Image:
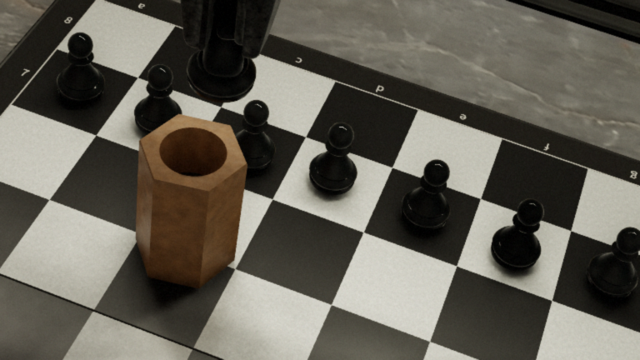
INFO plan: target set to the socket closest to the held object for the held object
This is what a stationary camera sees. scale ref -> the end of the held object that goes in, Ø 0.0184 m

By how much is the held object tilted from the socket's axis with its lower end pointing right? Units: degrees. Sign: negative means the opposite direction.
-0.6

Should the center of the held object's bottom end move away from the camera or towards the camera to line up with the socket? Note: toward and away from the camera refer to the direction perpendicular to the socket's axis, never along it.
Towards

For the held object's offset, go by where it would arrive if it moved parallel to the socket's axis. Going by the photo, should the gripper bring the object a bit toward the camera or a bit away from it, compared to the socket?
A bit toward the camera, 2.2 mm.
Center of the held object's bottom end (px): (220, 81)
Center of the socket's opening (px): (193, 151)
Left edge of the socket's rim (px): (159, 148)
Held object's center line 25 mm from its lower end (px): (229, 9)
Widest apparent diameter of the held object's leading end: 67 px
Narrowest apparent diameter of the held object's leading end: 44 px
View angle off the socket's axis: 43.8 degrees
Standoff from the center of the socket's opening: 25.6 mm
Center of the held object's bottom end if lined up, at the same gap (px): (199, 85)
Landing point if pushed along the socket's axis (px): (213, 147)
